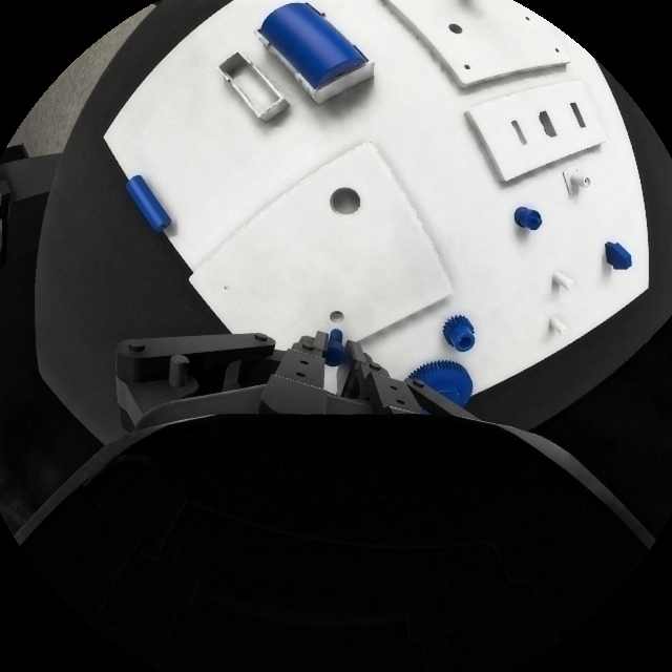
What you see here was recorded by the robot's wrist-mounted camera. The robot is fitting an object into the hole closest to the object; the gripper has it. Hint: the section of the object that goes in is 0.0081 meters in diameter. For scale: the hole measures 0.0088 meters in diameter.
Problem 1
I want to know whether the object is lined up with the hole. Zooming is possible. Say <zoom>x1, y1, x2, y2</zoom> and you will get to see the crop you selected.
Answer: <zoom>280, 280, 390, 390</zoom>
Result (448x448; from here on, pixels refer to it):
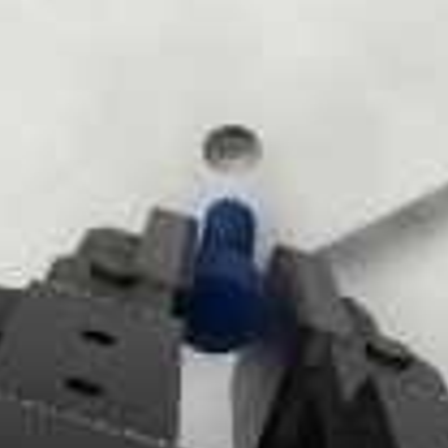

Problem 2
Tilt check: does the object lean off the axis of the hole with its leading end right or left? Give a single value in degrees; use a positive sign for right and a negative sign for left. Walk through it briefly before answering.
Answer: Leading end at (230, 221)
20 mm back along its center line: (219, 286)
If it were straight, that would be at (217, 295)
The difference has a component of 0.1 px right
At about 7.17 px/mm, that's 0.1 / 7.17 = 0.0 mm
Its tail end leans asin(0.0 / 20) = 0° that way
So: 0

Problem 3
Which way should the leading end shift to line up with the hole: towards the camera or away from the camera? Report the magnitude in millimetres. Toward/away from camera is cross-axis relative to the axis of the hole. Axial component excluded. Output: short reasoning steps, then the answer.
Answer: Leading end at (230, 221), hole at (232, 151)
Gap along the axis ≈ 8.7 mm
Pushed straight in, it lands at (235, 193)
Its miss has a component of 40.9 px away from the camera
Scale that way ≈ 5.44 px/mm
Offset = 40.9 / 5.44 = 7.5 mm
So: towards, 7.5 mm

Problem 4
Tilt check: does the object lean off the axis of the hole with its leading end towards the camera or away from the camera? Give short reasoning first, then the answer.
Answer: If it were straight, the object would be seen about 32° from end-on
It's seen about 27° from end-on
Its tail end leans 32 - 27 = 5° towards the camera, so its leading end points away from the camera
So: away

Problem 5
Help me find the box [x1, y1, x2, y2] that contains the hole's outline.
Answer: [204, 126, 260, 176]

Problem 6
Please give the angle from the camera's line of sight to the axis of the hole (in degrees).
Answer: 28°

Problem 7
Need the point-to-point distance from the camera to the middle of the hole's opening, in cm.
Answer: 17.1 cm

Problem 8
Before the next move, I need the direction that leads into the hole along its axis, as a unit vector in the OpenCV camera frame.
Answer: [0.09, -0.52, 0.85]

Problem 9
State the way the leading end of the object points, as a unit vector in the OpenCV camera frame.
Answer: [0.08, -0.46, 0.89]
